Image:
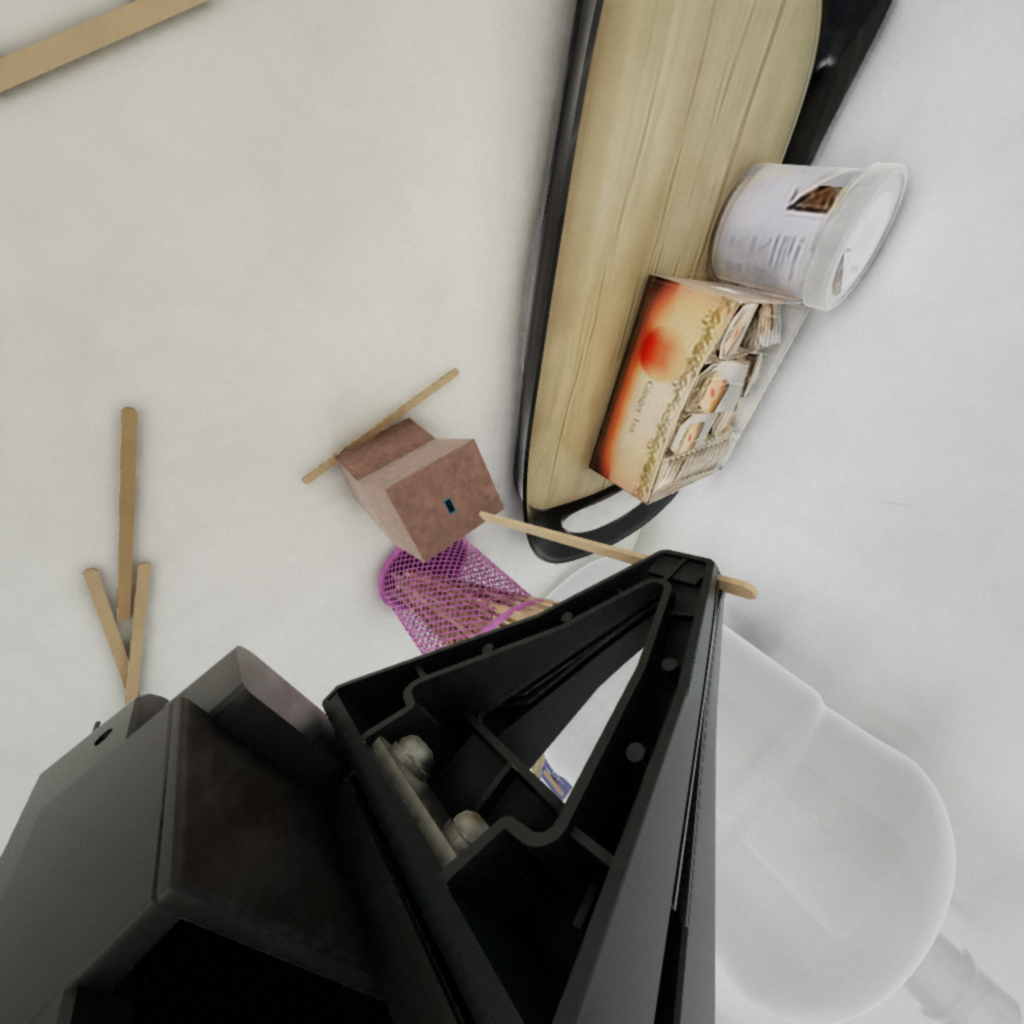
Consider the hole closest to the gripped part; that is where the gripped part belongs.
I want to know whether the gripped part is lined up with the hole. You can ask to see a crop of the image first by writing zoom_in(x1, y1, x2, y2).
zoom_in(430, 460, 550, 580)
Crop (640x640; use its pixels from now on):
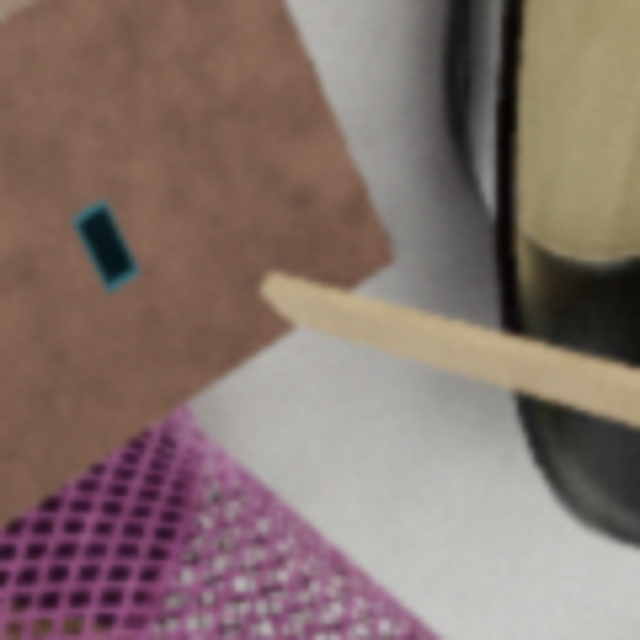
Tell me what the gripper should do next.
Turn the gripped part 16° clockwise, as seen from its rear end. Then slide it straight in.
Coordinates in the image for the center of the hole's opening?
(106, 246)
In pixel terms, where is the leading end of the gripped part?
(274, 295)
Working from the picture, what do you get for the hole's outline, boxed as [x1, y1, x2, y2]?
[77, 206, 134, 285]
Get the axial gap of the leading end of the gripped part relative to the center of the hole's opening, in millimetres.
29.9
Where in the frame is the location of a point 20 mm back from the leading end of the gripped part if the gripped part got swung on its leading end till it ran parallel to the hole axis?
(419, 338)
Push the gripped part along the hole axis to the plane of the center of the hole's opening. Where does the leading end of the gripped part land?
(103, 244)
